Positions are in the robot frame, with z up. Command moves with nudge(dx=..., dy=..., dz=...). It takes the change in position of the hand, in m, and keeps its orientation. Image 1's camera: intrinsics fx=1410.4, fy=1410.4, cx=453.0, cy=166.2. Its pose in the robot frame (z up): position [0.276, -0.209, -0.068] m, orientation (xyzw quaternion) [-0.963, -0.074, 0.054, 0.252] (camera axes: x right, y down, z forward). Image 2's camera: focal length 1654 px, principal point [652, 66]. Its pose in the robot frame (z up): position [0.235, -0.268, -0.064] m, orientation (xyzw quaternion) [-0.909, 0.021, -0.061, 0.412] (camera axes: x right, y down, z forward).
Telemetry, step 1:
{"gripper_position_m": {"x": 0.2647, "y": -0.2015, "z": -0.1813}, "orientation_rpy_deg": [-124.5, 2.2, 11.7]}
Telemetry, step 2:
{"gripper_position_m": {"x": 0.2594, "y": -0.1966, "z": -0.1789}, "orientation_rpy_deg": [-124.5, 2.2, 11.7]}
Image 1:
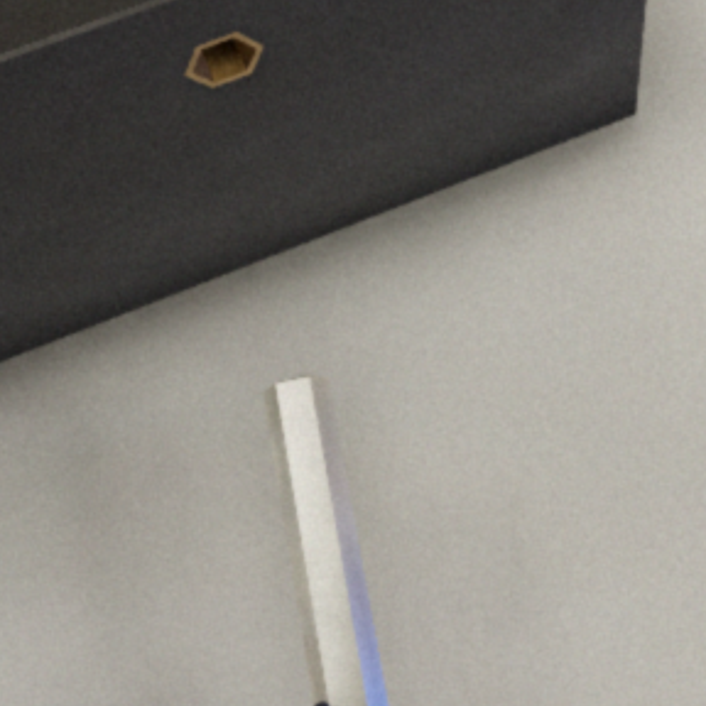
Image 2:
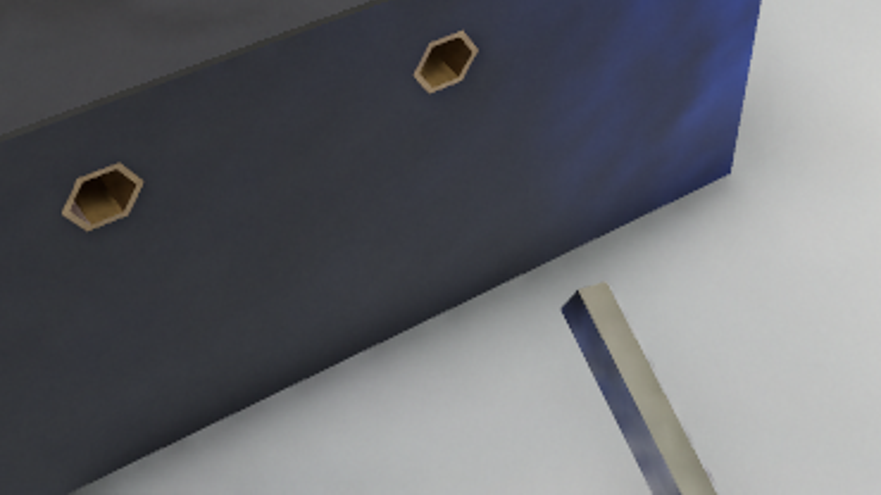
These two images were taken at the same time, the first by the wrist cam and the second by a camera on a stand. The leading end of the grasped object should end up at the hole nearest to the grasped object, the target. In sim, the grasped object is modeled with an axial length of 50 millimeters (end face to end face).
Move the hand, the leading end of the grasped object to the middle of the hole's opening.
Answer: nudge(dx=-0.0127, dy=0.0283, dz=0.0032)
